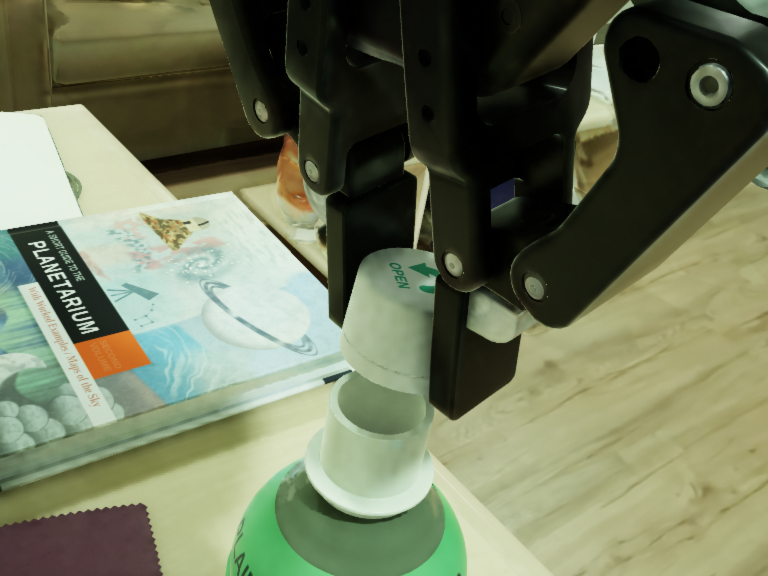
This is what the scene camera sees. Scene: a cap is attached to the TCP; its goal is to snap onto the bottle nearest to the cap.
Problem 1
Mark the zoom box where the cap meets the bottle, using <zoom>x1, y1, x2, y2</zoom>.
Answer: <zoom>210, 170, 510, 470</zoom>
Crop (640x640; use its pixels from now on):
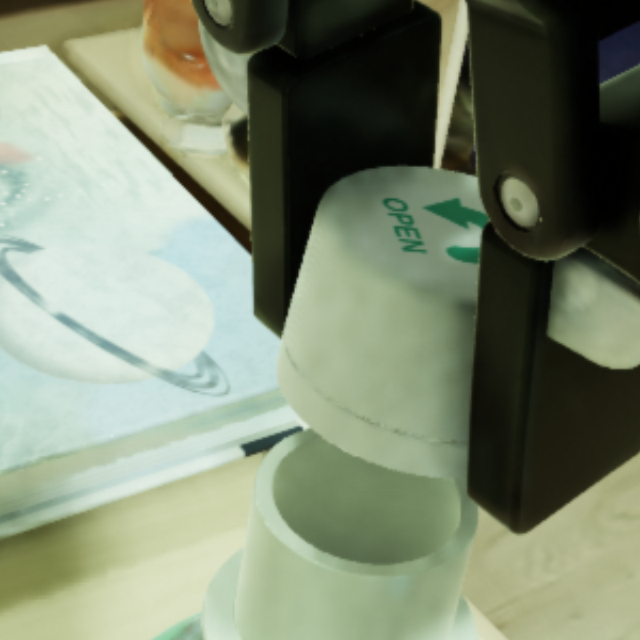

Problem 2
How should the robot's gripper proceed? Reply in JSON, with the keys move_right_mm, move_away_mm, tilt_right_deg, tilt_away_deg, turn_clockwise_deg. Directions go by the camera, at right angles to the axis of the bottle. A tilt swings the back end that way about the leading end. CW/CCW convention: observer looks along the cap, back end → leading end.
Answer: {"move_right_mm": -2.6, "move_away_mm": -5.2, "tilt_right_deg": -3, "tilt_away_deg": -6, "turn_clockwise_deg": 0}
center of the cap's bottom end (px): [413, 393]
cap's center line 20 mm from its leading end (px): [456, 236]
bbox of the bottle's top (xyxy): [254, 420, 479, 577]
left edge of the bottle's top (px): [255, 471]
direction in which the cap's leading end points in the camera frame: [-0.22, 0.86, 0.47]
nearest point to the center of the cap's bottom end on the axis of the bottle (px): [383, 417]
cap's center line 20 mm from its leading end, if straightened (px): [445, 243]
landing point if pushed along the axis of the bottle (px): [396, 470]
